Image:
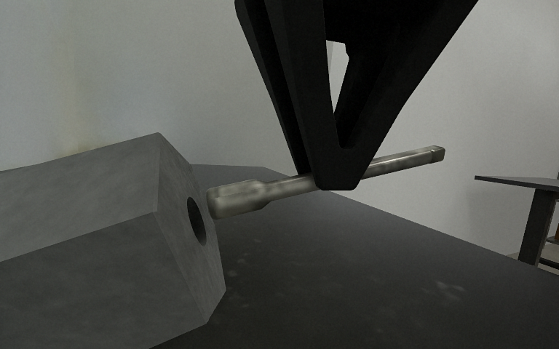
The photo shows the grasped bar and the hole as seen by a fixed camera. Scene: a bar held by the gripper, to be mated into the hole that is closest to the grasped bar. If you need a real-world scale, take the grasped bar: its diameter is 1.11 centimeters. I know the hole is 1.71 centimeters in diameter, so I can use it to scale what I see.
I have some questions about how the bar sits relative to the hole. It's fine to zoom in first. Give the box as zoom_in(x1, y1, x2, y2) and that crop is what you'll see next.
zoom_in(100, 100, 310, 310)
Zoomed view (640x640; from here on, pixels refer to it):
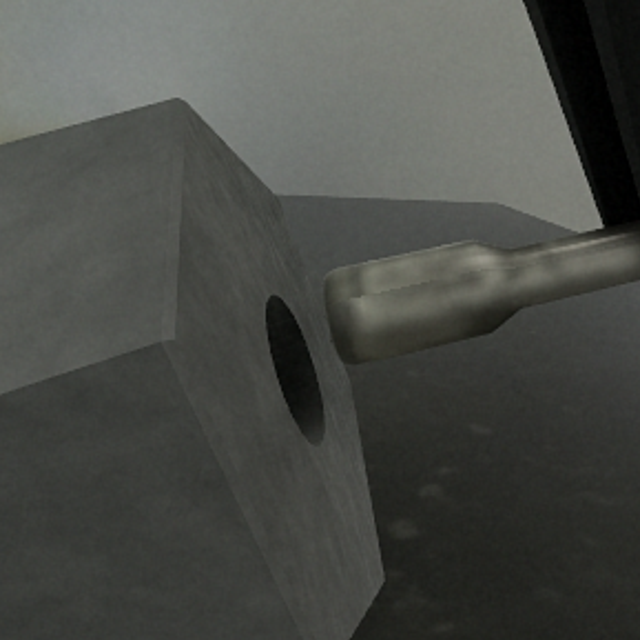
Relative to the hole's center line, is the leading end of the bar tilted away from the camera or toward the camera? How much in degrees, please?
Toward, 1.8°
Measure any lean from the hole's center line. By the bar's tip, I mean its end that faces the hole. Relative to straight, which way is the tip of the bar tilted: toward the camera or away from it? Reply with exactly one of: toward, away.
toward
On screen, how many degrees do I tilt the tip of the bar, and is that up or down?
6.0°, down
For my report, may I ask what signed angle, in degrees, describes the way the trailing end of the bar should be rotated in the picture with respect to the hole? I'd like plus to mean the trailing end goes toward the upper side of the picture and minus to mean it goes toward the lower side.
+6.0°
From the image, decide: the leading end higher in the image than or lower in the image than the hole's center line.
Higher
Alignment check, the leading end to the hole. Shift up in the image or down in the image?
Down
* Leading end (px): (332, 320)
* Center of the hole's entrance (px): (297, 368)
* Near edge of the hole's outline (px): (277, 378)
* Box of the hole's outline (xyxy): [265, 294, 324, 446]
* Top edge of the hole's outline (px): (273, 294)
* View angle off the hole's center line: 77.1°
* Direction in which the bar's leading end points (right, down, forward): [-0.96, 0.20, -0.20]
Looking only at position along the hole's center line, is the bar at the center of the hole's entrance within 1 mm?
No
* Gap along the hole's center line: 0.005 m
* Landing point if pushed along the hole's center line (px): (287, 335)
